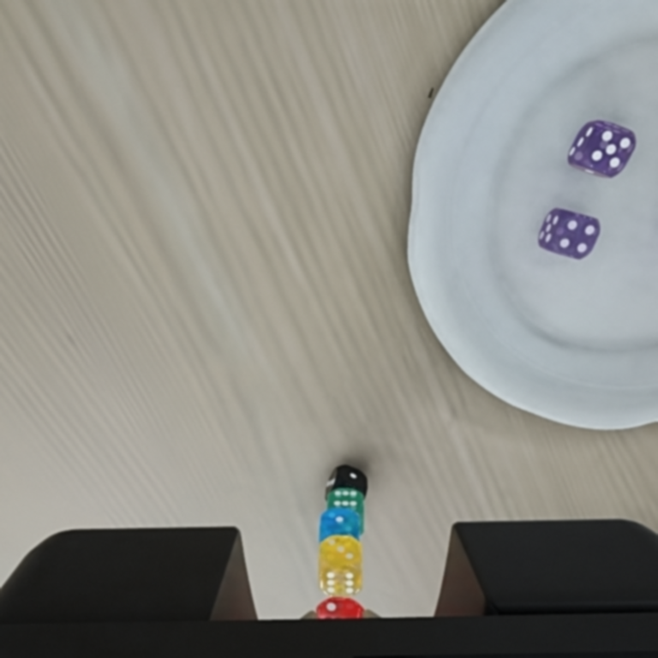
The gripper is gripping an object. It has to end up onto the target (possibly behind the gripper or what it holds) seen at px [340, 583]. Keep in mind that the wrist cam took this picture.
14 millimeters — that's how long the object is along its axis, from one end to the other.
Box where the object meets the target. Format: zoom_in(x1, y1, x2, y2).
zoom_in(280, 540, 380, 640)
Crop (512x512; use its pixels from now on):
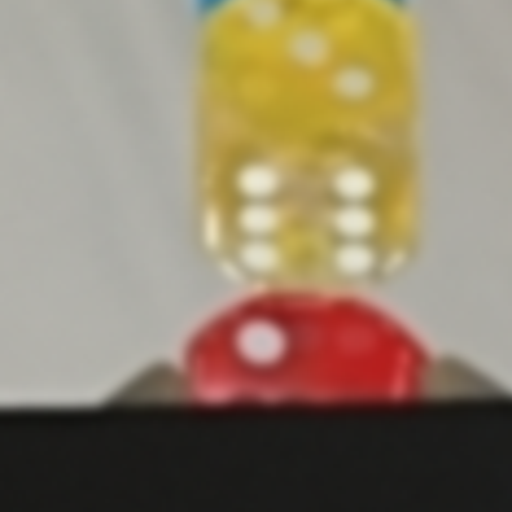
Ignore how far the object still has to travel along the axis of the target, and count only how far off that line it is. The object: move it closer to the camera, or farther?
Closer
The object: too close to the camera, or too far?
Too far
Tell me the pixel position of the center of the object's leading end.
(300, 371)
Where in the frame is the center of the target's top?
(306, 221)
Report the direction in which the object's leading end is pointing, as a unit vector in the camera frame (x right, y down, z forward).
[0.00, -0.36, 0.93]
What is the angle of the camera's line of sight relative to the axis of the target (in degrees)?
46 deg
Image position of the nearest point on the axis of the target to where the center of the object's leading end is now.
(303, 363)
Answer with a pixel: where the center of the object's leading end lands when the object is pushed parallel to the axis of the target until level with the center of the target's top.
(304, 229)
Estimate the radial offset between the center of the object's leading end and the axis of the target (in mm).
1 mm
